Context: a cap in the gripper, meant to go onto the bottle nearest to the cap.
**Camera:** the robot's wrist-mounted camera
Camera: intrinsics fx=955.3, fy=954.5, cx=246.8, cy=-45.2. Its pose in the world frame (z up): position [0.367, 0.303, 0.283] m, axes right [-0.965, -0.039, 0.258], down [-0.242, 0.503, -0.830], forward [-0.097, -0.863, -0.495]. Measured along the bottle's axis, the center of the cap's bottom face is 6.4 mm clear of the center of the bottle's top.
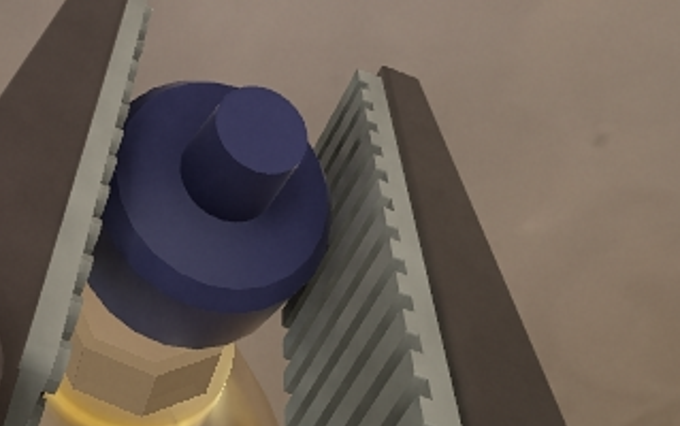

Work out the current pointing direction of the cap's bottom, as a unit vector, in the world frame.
[0.12, -0.28, -0.95]

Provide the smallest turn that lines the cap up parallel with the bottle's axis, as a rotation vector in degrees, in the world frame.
[16, 7, 0]

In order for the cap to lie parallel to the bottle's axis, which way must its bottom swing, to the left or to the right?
Right

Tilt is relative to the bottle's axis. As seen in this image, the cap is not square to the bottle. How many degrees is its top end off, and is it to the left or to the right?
9.3 degrees, to the right

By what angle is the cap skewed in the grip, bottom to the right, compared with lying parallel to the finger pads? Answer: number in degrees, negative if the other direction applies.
0.3

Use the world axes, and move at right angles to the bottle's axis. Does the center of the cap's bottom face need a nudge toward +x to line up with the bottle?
Yes

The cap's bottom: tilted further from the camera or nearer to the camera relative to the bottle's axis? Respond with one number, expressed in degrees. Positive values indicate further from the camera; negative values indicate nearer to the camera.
15.5

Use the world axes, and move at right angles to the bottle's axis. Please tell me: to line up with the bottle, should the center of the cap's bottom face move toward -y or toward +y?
+y

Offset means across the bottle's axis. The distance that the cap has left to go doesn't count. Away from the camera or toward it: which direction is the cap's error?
Away from the camera.

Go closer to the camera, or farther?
Closer.
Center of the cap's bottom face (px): [187, 229]
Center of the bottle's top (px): [151, 291]
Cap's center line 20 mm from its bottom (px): [254, 139]
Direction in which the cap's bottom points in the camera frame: [-0.35, 0.62, 0.70]
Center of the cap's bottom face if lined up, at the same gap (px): [164, 251]
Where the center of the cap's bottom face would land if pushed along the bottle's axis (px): [174, 268]
